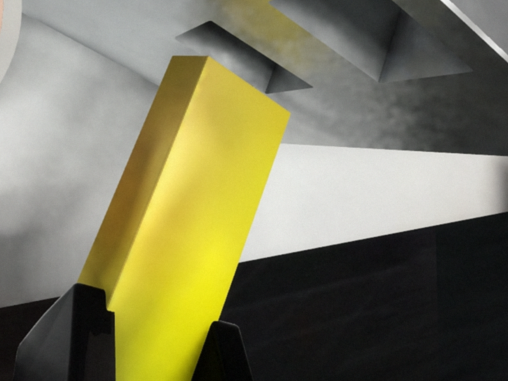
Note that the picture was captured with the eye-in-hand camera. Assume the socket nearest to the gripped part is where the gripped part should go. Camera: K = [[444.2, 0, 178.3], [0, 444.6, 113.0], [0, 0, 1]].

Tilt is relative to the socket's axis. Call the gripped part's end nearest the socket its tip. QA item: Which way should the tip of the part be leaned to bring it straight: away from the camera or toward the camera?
The tip should be leaned 2° away from the camera.

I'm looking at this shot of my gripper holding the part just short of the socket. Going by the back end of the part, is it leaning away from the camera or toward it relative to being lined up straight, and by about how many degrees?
Away from the camera, 2°

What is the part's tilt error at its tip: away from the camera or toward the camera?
The tip is off by 2° toward the camera.
